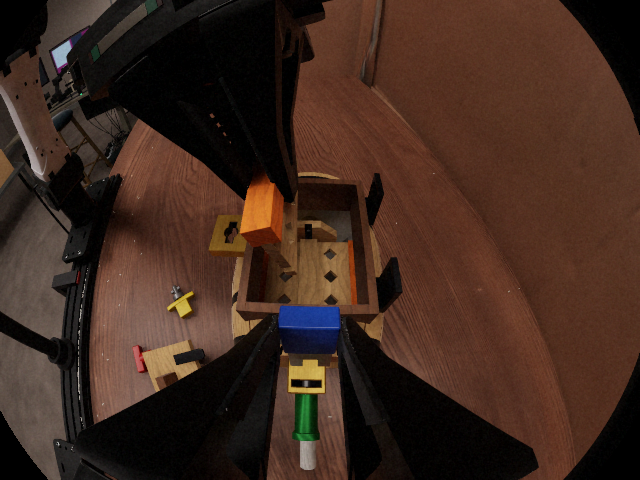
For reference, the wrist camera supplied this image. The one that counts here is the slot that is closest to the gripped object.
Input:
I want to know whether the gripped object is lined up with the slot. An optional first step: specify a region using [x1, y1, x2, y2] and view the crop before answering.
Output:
[260, 280, 380, 400]
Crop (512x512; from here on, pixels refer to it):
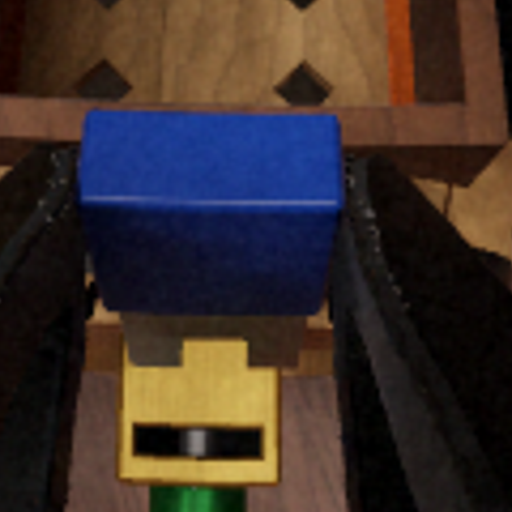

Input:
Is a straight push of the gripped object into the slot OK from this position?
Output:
No. Tilt the gripped object's top 15° toward the bottom of the picture, pivoting on its leading end. Shift the gripped object 2 mm to the left and 10 mm toward the bottom of the picture. Then push it straight in.

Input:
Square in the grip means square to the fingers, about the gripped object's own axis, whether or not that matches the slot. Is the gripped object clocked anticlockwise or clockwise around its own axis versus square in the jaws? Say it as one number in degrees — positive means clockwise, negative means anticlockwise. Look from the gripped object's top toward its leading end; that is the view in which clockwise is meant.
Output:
-1
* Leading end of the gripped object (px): (214, 361)
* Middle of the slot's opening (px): (198, 441)
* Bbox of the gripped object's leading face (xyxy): [135, 348, 292, 373]
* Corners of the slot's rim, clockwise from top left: (135, 424), (262, 426), (262, 457), (134, 455)
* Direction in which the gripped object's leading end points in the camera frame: [-0.03, 0.74, 0.67]

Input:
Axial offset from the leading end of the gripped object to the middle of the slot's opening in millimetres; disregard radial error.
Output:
Unclear from nearly end-on: roughly 49 to 69 mm. A side view would help.
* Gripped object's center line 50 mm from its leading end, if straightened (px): (222, 308)
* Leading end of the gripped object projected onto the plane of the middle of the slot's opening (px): (210, 387)
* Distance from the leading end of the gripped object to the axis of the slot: 10 mm
